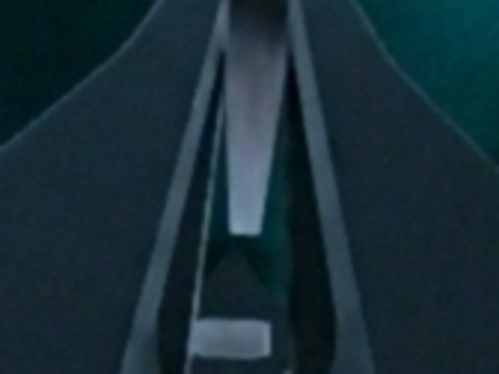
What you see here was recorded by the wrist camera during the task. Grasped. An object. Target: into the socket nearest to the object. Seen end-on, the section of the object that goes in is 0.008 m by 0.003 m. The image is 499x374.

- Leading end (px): (245, 231)
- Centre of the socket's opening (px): (230, 338)
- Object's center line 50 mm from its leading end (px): (256, 40)
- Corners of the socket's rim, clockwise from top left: (197, 320), (265, 322), (265, 355), (195, 353)
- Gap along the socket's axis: 0.0321 m
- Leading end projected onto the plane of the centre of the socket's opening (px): (248, 321)
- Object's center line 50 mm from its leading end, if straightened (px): (238, 20)
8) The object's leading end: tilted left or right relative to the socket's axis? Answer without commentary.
Left
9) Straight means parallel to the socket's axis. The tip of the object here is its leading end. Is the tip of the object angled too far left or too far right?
Too far left
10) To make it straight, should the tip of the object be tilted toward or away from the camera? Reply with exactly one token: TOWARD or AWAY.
TOWARD
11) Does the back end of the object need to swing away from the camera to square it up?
Yes
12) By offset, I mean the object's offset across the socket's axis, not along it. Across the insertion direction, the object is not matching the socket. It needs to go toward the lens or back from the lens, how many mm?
Toward the lens, 4.2 mm.
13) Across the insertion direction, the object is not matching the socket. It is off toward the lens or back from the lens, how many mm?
Back from the lens, 4.2 mm.
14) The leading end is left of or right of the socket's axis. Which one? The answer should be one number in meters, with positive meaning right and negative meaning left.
+0.0038
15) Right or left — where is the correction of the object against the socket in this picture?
Left
